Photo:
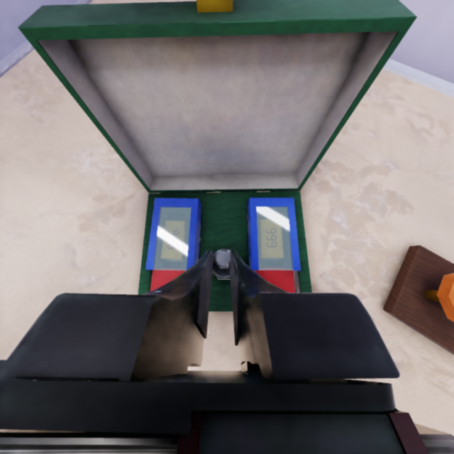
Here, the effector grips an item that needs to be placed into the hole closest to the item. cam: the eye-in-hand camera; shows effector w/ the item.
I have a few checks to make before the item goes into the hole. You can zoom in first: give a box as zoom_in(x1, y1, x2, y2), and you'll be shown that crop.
zoom_in(180, 230, 280, 330)
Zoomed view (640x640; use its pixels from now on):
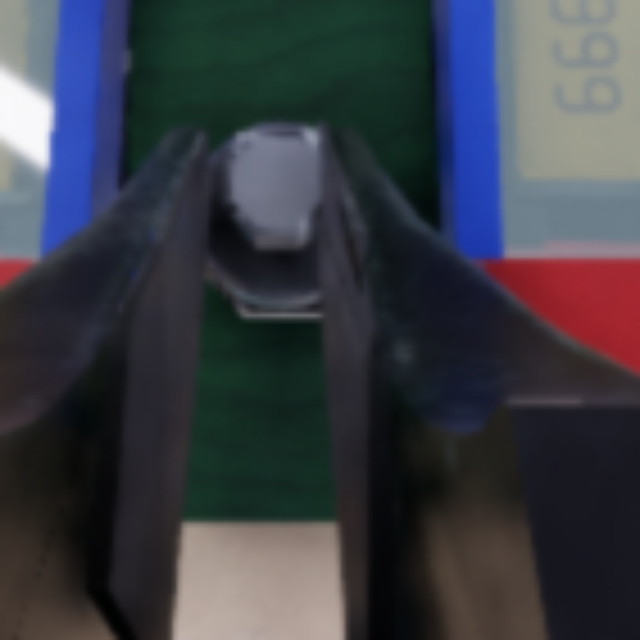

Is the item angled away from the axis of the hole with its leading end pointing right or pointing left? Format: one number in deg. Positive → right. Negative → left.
0

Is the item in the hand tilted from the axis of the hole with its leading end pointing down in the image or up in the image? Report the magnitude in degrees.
12° down

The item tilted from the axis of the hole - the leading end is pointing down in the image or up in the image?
down

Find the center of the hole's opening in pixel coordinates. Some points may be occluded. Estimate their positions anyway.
(281, 223)

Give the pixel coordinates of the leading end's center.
(282, 223)

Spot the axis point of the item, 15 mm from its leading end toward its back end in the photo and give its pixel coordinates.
(280, 202)

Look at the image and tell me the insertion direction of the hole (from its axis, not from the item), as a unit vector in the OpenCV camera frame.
[0.01, 0.22, 0.97]

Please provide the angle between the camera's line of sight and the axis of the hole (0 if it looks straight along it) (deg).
2

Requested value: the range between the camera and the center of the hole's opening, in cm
17.0 cm

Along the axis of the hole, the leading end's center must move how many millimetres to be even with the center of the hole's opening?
Unclear when looking along the axis: probably 0 to 6 mm. A look from the side would settle it.

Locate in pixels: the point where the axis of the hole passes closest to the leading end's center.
(281, 223)

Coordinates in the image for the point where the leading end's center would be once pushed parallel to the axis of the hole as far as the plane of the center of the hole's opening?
(283, 223)

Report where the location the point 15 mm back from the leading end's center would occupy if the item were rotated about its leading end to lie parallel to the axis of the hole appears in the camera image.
(279, 224)
